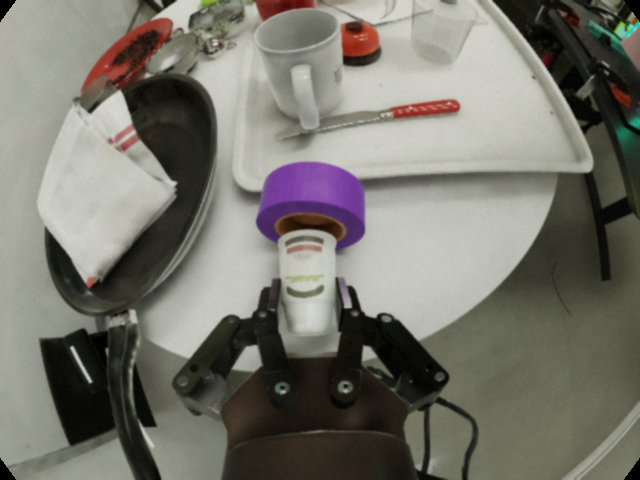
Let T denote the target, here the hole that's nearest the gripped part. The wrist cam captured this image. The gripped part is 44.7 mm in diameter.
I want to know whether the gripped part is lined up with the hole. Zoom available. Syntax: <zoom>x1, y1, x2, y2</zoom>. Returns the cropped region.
<zoom>200, 180, 410, 390</zoom>
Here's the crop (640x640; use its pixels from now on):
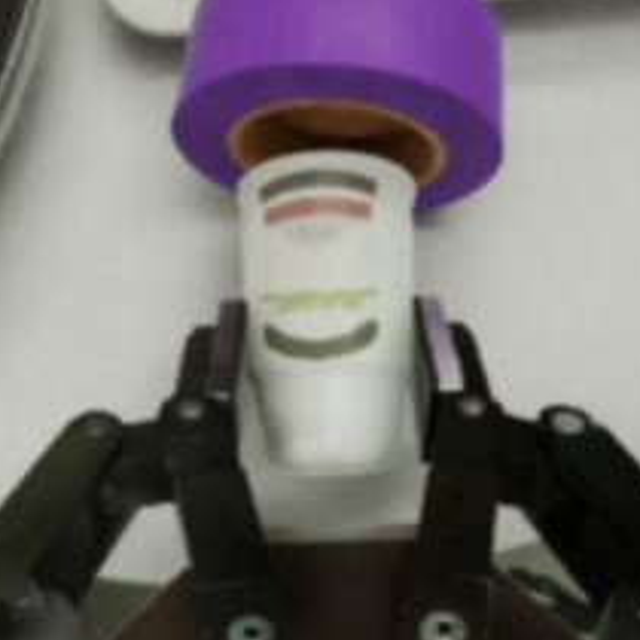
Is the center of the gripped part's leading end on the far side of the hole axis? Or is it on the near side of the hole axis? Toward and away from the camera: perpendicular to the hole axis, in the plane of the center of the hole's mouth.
far side
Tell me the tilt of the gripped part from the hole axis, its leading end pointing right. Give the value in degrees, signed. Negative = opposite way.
-6
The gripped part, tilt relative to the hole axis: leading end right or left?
left
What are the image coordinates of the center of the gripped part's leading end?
x=326, y=187
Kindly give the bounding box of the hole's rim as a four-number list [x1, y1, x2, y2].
[237, 105, 435, 194]
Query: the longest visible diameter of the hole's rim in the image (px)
199
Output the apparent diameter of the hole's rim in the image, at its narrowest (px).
88
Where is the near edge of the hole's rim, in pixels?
x=340, y=106
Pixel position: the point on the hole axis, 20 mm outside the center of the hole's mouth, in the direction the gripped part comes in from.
x=329, y=232
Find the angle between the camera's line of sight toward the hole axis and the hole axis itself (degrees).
64
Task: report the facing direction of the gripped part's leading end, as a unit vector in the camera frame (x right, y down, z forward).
[-0.04, -0.92, 0.40]
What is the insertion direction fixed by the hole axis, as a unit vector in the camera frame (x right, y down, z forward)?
[0.07, -0.91, 0.41]
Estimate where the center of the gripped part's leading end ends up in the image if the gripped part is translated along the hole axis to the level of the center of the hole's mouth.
x=327, y=173
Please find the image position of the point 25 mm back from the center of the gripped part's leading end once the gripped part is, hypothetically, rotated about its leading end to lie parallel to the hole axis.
x=317, y=282
